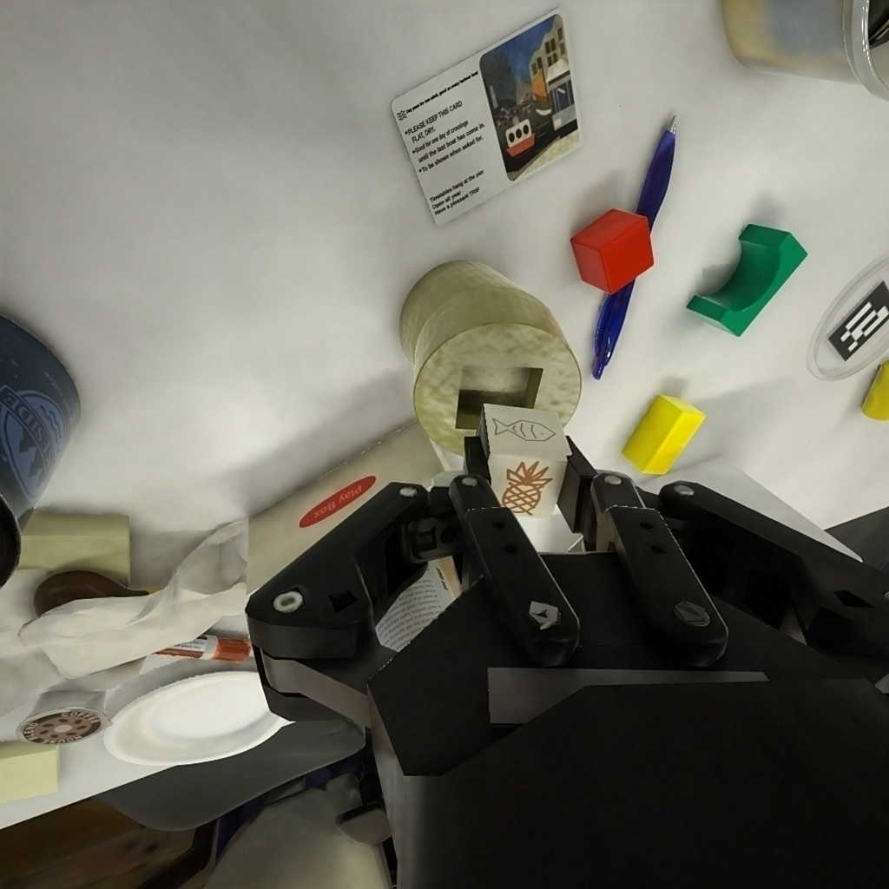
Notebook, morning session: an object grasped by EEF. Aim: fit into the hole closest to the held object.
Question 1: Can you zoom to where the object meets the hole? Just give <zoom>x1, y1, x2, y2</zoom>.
<zoom>440, 340, 620, 520</zoom>
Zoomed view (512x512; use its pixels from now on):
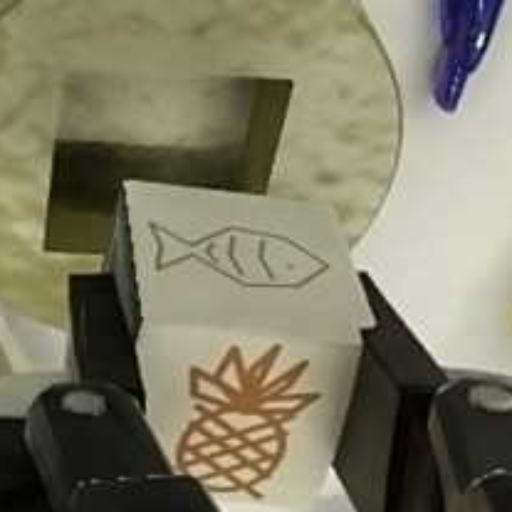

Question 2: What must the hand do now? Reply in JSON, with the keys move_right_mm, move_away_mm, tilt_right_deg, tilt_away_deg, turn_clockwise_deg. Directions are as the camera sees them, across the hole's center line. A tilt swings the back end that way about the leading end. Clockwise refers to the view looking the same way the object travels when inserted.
{"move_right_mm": -2.8, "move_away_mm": -3.4, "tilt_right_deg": 0, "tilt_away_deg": 3, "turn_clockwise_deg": -4}

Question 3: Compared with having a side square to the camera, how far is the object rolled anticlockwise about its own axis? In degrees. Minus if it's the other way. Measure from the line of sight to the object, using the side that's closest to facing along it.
-23

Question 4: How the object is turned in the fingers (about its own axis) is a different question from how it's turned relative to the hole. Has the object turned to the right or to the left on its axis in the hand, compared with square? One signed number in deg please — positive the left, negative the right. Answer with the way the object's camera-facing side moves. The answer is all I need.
-7

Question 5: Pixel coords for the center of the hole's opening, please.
[161, 170]

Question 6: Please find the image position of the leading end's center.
[202, 274]

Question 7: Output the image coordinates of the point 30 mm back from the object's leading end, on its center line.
[233, 418]

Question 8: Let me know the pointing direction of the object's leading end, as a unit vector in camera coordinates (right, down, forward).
[-0.01, -0.62, 0.78]

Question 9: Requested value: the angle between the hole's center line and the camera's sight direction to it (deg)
36 degrees

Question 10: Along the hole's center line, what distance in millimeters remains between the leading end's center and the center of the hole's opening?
22.7 mm

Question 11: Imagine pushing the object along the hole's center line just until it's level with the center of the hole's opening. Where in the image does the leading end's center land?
[182, 183]

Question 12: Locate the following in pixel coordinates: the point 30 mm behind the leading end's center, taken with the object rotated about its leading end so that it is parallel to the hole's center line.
[236, 426]

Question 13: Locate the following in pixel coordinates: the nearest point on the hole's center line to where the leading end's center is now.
[180, 261]
